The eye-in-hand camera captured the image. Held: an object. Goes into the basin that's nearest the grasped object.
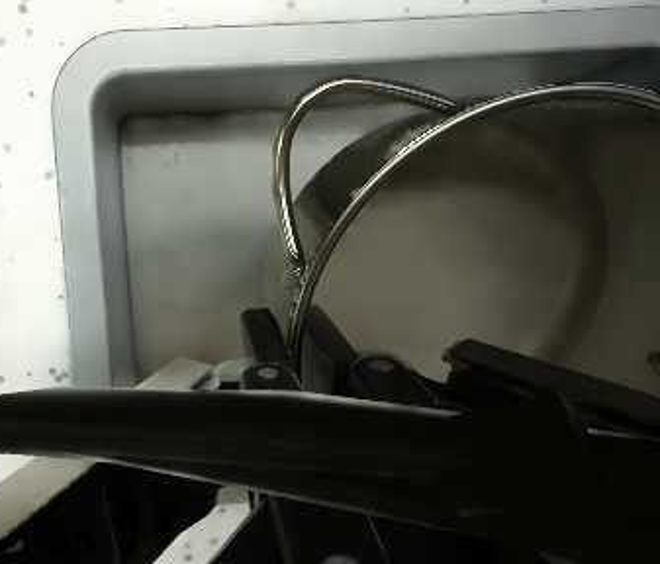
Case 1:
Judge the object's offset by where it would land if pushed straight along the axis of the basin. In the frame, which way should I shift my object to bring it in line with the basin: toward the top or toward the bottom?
bottom
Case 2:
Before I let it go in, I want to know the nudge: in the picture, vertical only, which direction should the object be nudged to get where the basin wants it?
Down
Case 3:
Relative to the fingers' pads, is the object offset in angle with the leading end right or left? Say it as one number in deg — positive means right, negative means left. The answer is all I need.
-4
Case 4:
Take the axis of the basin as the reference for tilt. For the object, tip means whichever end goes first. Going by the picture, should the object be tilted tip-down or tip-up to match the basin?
tip-down
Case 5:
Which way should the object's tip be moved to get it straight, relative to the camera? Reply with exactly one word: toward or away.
away
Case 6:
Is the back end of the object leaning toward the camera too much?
No
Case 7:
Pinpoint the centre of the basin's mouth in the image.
(393, 272)
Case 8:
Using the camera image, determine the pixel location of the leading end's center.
(417, 276)
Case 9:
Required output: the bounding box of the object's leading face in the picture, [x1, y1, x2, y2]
[276, 130, 556, 404]
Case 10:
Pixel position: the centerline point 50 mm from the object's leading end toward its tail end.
(504, 327)
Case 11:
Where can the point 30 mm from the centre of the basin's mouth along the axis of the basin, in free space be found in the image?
(433, 286)
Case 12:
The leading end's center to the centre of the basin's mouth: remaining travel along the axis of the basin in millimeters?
16.5 mm
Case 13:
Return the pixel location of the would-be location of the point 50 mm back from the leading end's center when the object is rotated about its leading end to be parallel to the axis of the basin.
(506, 307)
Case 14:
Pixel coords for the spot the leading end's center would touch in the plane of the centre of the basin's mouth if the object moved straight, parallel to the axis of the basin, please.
(395, 269)
